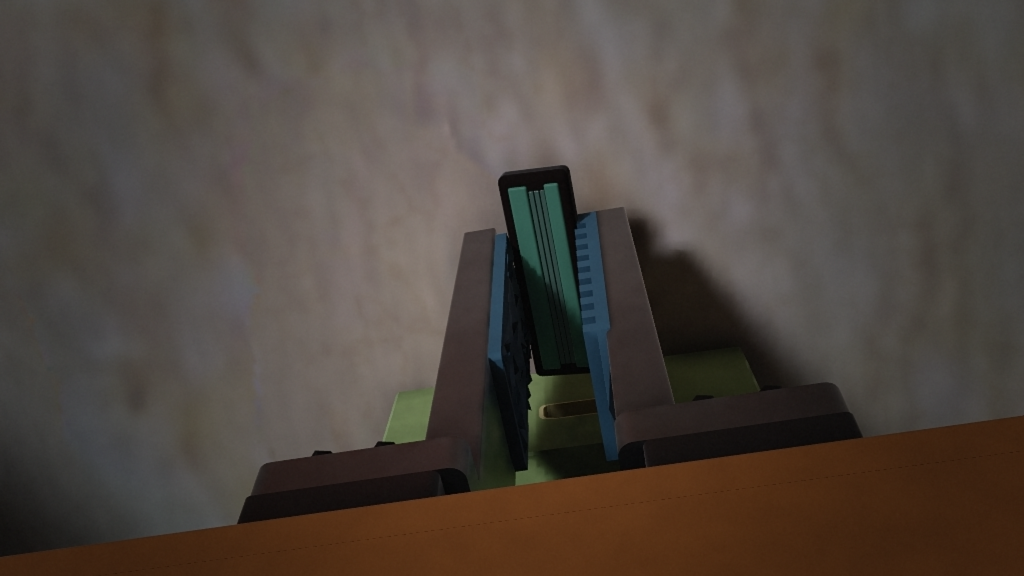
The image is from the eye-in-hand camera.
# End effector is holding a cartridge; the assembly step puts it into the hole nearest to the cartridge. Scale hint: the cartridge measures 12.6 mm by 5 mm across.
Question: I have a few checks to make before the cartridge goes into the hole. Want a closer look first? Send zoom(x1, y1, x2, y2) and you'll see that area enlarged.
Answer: zoom(380, 110, 710, 440)
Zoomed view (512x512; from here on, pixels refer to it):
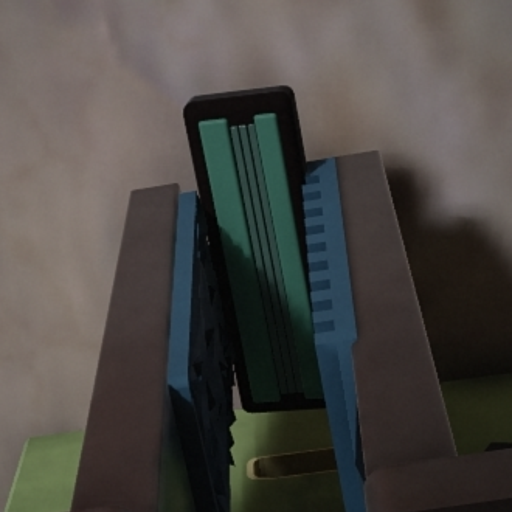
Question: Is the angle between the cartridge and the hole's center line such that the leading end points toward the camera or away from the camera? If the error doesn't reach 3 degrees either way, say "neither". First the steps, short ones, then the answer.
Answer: If it were straight, the cartridge would be seen about 66° from end-on
It's seen about 62° from end-on
Its tail end leans 66 - 62 = 4° toward the camera, so its leading end points away from the camera
Final answer: Away
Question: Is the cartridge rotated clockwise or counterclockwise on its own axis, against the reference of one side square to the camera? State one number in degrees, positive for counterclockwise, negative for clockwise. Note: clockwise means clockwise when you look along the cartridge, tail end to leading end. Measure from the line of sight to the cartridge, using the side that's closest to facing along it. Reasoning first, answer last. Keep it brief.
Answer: Across its leading end, its midline runs from [244, 408] to [345, 401]
Square to the camera, that would run from [243, 414] to [345, 395]
So it's rolled about 14° clockwise
Final answer: -14
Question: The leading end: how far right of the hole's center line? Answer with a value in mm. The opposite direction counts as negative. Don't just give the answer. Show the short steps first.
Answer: Leading end at [294, 405], hole at [308, 462]
Gap along the axis ≈ 7.0 mm
Pushed straight in, it lands at [302, 456]
Its miss has a component of 4.6 px left
Scale that way ≈ 8.19 px/mm
Offset = 4.6 / 8.19 = 0.6 mm
Final answer: -0.6
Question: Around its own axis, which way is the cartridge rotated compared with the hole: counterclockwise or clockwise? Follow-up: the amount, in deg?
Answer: Clockwise, 11 degrees
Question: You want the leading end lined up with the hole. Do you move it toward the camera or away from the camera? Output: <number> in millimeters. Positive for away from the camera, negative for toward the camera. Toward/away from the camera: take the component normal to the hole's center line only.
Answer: -1.8
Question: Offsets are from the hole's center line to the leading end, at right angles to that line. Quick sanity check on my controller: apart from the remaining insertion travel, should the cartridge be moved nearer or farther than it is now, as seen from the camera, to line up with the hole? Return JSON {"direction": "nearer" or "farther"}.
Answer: {"direction": "nearer"}
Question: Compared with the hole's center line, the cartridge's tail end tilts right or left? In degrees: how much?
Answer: Left, 2 degrees
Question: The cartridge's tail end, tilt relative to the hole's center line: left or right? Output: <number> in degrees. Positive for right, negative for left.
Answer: -2
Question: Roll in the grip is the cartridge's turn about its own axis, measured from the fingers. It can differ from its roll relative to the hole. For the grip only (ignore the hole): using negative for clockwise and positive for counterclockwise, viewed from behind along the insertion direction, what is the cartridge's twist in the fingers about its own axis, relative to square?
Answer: -10°
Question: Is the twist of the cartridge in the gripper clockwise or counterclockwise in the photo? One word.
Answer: clockwise
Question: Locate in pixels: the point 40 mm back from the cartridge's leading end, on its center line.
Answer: [236, 93]
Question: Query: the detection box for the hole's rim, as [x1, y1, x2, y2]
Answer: [253, 446, 363, 477]
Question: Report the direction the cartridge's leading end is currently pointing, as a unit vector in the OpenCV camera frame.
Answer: [0.18, 0.90, 0.39]
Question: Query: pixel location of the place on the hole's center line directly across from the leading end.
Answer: [300, 410]
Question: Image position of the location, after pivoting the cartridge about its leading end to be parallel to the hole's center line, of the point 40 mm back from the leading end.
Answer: [246, 85]
